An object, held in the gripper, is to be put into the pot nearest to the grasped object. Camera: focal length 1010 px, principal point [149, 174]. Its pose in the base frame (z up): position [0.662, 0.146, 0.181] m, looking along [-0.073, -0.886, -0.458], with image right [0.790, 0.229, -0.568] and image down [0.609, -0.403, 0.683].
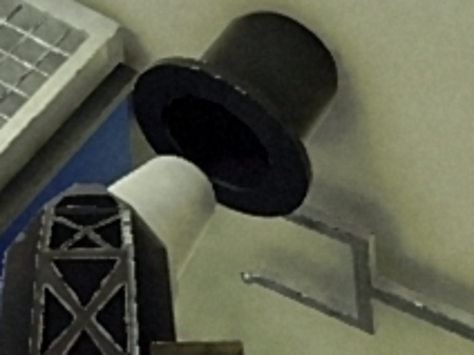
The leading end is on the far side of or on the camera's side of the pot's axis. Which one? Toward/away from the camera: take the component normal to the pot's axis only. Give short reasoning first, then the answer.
Leading end at [177, 193], pot at [215, 145]
Gap along the axis ≈ 15.4 mm
Pushed straight in, it lands at [213, 149]
Its miss has a component of 5.3 px away from the camera
Scale that way ≈ 2.11 px/mm
Offset = 5.3 / 2.11 = 2.5 mm
=> far side

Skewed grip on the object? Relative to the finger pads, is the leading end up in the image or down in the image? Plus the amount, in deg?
up, 1°

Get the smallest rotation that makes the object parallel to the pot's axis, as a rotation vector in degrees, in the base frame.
[21, 2, 0]

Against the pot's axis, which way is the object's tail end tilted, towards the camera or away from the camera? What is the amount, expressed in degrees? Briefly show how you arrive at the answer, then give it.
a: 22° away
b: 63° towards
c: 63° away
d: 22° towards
If it were straight, the object would be seen about 63° from end-on
It's seen about 41° from end-on
Its tail end leans 63 - 41 = 22° towards the camera, so its leading end points away from the camera
=> d

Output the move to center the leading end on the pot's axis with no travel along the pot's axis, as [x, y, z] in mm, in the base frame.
[-0.1, 2.5, 0.0]
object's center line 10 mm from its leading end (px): [158, 214]
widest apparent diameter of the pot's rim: 126 px
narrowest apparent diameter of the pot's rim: 65 px
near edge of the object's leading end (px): [199, 167]
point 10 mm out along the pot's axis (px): [193, 173]
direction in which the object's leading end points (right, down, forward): [0.47, -0.47, 0.75]
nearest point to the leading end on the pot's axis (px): [180, 189]
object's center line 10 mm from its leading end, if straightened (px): [153, 223]
